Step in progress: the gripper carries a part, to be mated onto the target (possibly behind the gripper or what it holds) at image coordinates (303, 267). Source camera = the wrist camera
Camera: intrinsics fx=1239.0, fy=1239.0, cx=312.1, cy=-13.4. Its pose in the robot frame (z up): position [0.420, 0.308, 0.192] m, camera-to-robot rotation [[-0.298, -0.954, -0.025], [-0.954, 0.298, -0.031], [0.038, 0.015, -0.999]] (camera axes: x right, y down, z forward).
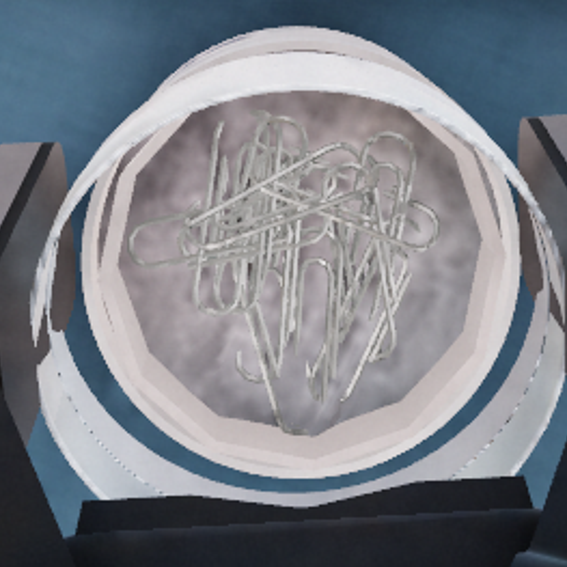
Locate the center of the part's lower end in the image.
(298, 283)

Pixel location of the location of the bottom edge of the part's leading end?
(296, 493)

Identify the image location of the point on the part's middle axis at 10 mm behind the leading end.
(300, 326)

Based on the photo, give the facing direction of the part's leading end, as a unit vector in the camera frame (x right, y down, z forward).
[-0.04, -0.24, 0.97]

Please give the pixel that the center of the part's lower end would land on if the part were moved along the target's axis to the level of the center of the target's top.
(296, 267)

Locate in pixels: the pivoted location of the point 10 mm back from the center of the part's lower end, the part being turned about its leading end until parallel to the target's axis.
(300, 306)

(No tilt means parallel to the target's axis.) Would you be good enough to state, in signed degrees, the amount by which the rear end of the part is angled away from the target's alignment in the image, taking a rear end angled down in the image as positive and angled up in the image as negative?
+13°

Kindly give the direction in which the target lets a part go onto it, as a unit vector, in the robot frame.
[0.00, 0.00, -1.00]

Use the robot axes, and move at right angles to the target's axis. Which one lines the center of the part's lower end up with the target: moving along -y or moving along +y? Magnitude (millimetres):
-y, 0.8 mm

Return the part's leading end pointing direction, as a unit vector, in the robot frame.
[0.22, -0.07, -0.97]

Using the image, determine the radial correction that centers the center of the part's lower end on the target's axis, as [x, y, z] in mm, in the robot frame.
[-0.3, -0.8, 0.0]

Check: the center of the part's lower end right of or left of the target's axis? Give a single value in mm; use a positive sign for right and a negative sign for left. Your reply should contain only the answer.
-0.8

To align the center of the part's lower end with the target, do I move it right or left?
right

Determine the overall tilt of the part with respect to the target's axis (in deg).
13°
